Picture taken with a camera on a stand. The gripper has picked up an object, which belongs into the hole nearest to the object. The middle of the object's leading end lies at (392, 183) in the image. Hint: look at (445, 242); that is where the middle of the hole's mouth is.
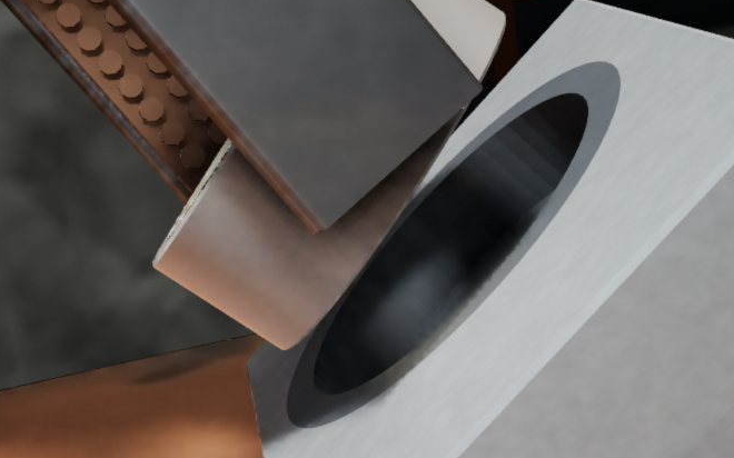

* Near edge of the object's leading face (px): (409, 202)
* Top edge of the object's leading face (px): (504, 14)
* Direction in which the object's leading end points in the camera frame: [0.84, 0.54, 0.03]
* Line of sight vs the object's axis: 84 degrees
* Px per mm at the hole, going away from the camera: 2.1
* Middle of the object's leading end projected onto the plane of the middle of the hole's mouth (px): (462, 245)
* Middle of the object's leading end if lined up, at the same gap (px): (377, 182)

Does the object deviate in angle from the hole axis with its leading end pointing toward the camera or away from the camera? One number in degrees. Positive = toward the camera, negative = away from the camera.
+6

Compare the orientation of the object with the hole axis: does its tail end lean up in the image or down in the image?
Down

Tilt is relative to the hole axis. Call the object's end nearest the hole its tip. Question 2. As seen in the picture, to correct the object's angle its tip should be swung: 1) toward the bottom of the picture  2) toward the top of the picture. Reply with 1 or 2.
1

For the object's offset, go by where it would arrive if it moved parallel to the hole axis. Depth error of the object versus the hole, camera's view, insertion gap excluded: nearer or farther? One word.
nearer

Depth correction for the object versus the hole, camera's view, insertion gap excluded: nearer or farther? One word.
farther
